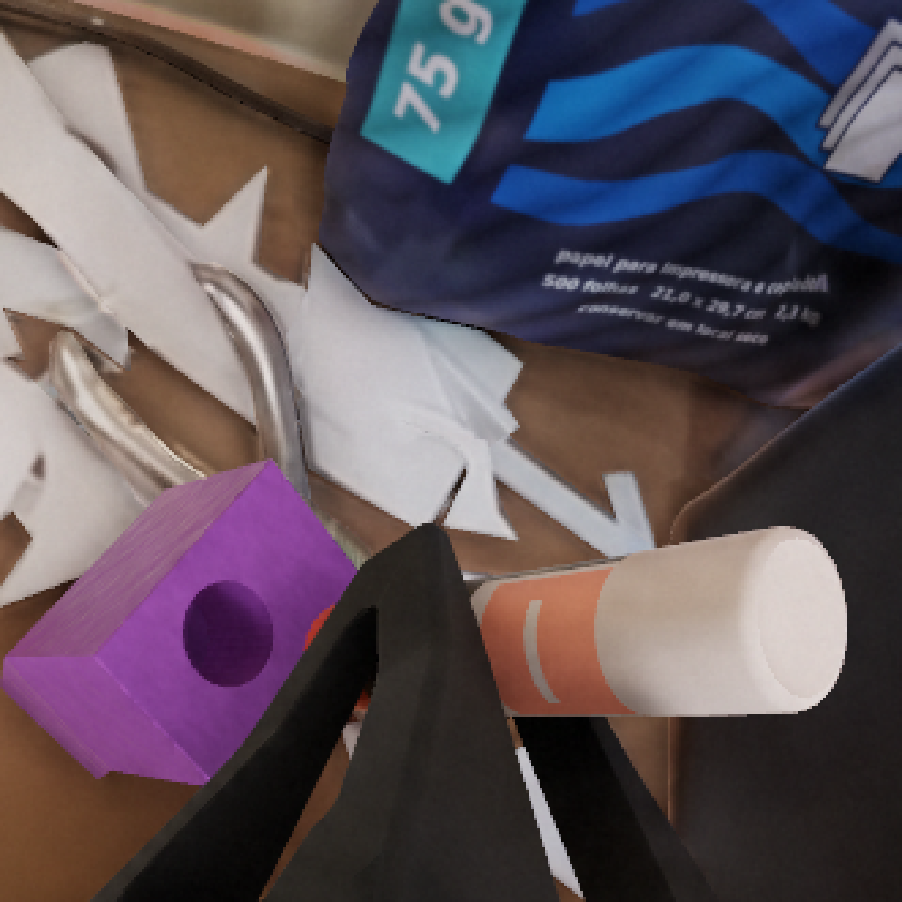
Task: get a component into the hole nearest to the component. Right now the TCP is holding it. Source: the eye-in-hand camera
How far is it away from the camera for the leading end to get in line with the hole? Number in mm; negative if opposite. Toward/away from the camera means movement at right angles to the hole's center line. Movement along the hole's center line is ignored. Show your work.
Leading end at [348, 655], hole at [229, 633]
Gap along the axis ≈ 30.1 mm
Pushed straight in, it lands at [241, 659]
Its miss has a component of 11.0 px farther from the camera
Scale that way ≈ 4.77 px/mm
Offset = 11.0 / 4.77 = 2.3 mm
So: -2.3
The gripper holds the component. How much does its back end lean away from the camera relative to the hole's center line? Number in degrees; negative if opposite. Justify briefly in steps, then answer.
Leading end at [348, 655]
50 mm back along its center line: [577, 639]
If it were straight, that would be at [608, 639]
The difference has a component of 29.5 px closer to the camera
At about 5.18 px/mm, that's 29.5 / 5.18 = 5.7 mm
Its back end leans asin(5.7 / 50) = 7° that way, so its leading end points farther from the camera
So: -7
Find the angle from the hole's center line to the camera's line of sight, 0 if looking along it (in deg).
33
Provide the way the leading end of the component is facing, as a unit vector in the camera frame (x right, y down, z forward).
[-0.55, 0.21, 0.81]
